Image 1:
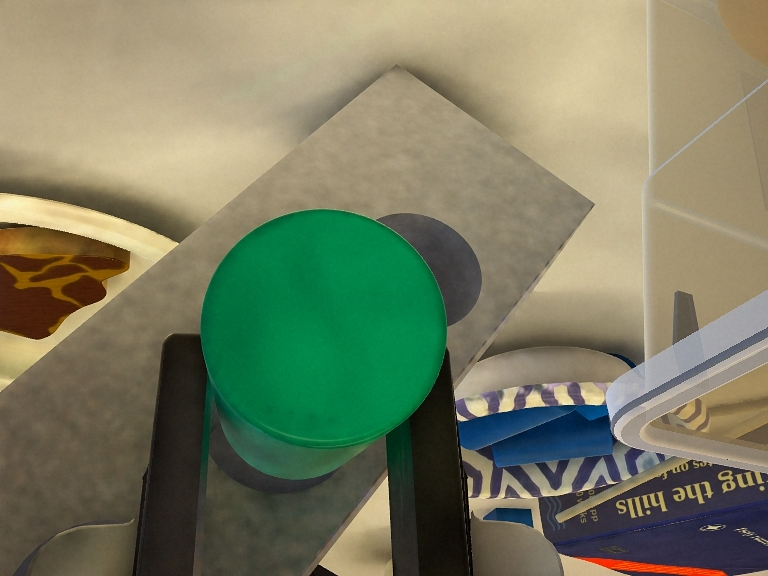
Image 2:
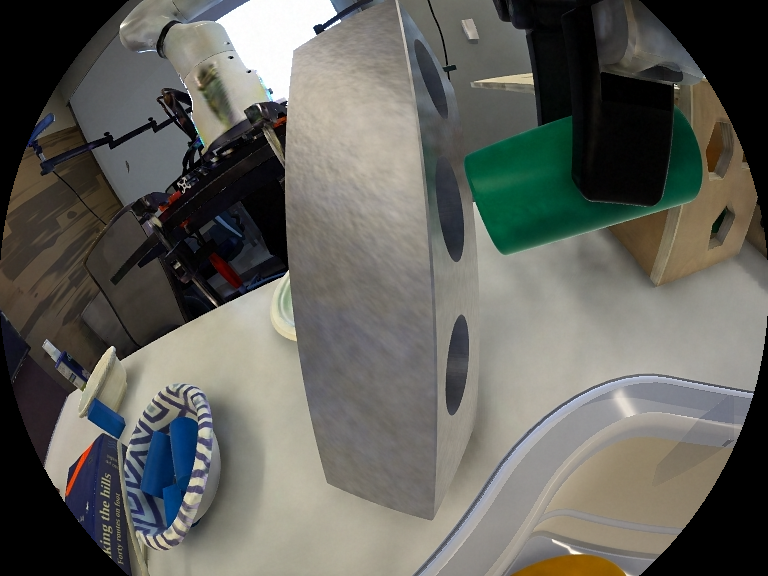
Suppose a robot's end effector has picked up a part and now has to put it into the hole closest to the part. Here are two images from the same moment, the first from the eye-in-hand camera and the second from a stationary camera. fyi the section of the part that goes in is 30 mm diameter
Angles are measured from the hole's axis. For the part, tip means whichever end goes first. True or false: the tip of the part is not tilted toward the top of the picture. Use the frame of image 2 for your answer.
True
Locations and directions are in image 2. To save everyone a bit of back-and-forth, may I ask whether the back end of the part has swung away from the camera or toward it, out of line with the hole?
Toward
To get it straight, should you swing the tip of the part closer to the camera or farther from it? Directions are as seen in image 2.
closer
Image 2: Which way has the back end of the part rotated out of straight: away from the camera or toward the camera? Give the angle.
Toward the camera, 4°
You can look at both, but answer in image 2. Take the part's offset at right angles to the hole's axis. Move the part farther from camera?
Yes
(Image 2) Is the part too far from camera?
No
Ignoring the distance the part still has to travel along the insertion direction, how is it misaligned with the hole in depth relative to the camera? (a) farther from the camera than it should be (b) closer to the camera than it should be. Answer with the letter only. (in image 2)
b
